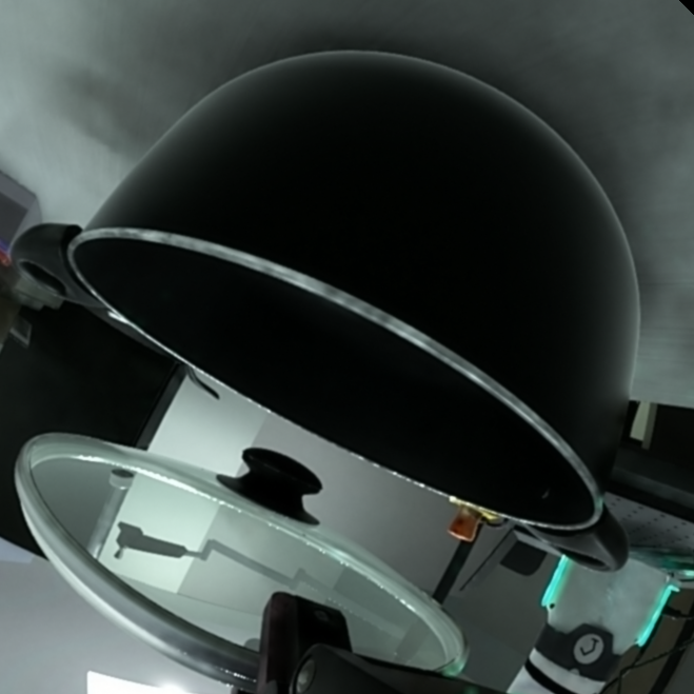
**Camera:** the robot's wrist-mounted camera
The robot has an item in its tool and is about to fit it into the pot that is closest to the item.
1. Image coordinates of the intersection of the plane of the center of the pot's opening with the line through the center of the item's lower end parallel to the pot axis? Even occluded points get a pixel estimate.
x=308, y=417
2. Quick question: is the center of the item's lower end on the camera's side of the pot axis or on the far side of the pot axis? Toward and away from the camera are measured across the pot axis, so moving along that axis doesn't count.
Far side
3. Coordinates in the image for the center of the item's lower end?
x=288, y=456
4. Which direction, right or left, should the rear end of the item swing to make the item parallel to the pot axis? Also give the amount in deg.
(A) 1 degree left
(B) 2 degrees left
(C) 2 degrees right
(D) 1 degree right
B
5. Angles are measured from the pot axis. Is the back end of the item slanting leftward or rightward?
It slants rightward.
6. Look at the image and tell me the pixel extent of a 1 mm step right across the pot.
2.2
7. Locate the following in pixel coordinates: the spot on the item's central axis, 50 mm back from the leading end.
x=248, y=540
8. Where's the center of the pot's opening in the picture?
x=317, y=413
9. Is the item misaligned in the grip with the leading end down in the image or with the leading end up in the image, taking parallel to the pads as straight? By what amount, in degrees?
Up, 76 degrees
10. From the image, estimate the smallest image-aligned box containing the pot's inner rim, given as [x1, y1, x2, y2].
[73, 237, 593, 525]
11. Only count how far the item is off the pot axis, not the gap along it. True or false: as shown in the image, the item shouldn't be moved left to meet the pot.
True
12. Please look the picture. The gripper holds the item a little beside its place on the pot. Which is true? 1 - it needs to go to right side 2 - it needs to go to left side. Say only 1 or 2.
1
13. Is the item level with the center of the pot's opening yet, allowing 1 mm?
No
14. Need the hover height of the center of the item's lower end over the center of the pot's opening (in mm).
23 mm
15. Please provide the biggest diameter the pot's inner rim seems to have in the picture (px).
583 px
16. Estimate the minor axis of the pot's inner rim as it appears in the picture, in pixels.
126 px
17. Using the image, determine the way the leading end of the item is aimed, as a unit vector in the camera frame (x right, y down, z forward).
[0.42, -0.90, 0.13]
